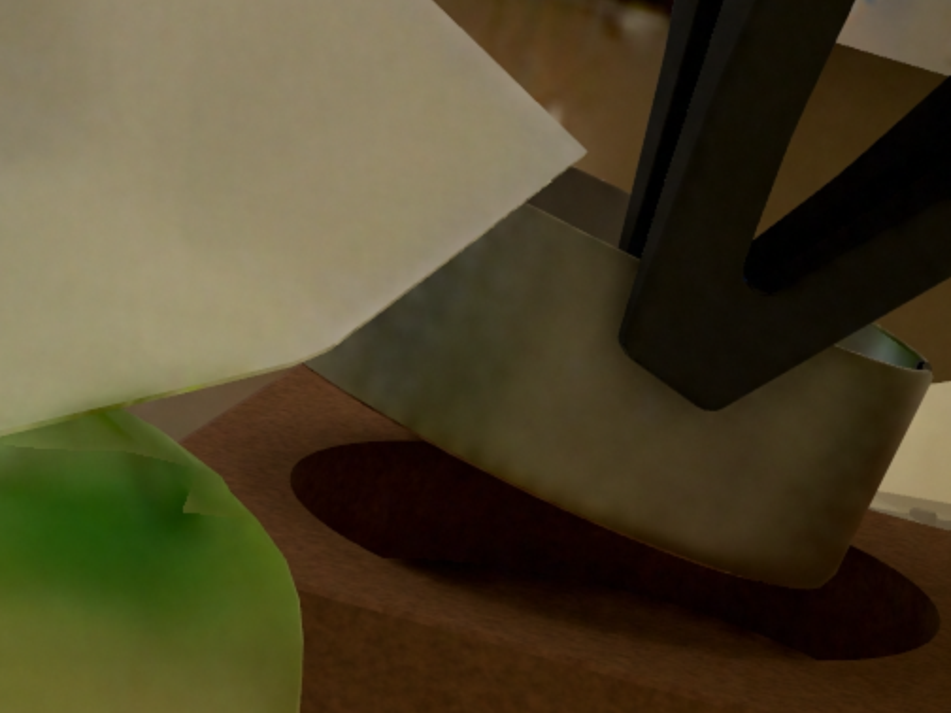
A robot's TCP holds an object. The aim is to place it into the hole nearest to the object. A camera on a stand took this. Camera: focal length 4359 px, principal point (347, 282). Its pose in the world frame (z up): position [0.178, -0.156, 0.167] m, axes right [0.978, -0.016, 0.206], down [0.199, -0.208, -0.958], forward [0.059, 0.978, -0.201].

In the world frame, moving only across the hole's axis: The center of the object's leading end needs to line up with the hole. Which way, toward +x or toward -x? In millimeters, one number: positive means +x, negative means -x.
13
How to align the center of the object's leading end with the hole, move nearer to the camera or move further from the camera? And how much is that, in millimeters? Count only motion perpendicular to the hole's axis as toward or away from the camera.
nearer, 1 mm
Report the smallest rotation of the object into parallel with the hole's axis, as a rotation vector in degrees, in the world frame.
[3, -14, 0]
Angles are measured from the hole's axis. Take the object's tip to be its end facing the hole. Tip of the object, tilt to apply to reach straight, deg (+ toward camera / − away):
-5°
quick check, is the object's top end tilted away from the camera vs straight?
yes
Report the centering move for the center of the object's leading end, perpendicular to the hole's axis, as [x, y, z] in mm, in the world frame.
[12.7, -2.9, 0.0]
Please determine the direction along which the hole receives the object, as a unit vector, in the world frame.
[0.00, 0.00, -1.00]
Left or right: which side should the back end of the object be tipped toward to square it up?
Left
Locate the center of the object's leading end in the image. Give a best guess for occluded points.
(530, 443)
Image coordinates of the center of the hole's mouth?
(614, 544)
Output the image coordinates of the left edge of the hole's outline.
(291, 469)
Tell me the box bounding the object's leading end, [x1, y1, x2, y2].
[236, 298, 822, 595]
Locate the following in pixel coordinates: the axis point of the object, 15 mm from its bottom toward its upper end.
(583, 335)
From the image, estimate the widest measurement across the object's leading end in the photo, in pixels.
651 px
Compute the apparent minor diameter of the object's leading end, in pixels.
92 px
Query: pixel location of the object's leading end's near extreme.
(521, 493)
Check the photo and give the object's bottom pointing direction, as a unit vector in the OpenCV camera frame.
[-0.43, 0.89, 0.13]
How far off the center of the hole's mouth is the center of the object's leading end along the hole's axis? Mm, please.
10 mm
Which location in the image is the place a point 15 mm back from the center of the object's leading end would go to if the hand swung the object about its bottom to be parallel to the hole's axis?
(556, 327)
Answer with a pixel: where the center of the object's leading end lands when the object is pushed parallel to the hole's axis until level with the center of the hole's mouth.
(513, 518)
